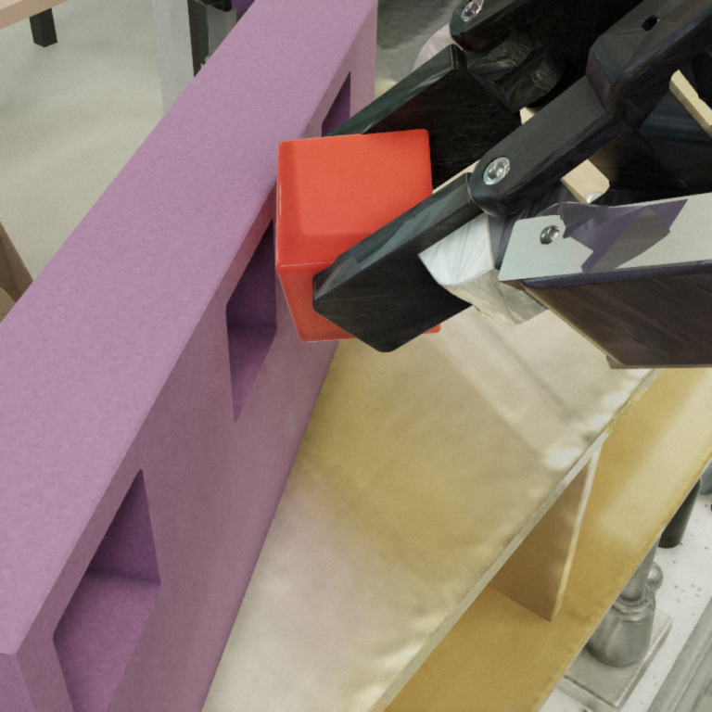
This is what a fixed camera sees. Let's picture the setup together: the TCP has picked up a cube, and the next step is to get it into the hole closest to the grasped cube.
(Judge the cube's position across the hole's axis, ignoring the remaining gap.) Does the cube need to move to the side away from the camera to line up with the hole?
Yes

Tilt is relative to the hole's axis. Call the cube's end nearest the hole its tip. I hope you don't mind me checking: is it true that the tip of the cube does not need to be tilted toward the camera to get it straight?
Yes

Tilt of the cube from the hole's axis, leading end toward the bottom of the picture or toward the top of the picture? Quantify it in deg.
Down, 13°

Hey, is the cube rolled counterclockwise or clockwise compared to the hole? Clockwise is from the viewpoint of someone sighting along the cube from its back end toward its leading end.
Counterclockwise

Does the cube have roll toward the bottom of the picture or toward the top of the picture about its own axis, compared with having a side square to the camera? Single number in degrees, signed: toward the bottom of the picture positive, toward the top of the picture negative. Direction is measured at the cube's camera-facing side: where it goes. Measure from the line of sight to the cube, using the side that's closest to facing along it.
-35

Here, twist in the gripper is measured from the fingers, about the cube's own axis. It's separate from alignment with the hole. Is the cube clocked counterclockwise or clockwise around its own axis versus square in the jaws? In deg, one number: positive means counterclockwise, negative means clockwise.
+8
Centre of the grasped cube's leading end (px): (288, 244)
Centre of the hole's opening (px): (253, 320)
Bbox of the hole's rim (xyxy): [225, 216, 277, 426]
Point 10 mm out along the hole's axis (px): (300, 328)
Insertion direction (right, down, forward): [-0.98, -0.16, 0.15]
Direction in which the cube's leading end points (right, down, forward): [-0.99, 0.07, 0.08]
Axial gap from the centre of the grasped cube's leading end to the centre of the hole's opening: 0.66 cm
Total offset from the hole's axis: 1.77 cm
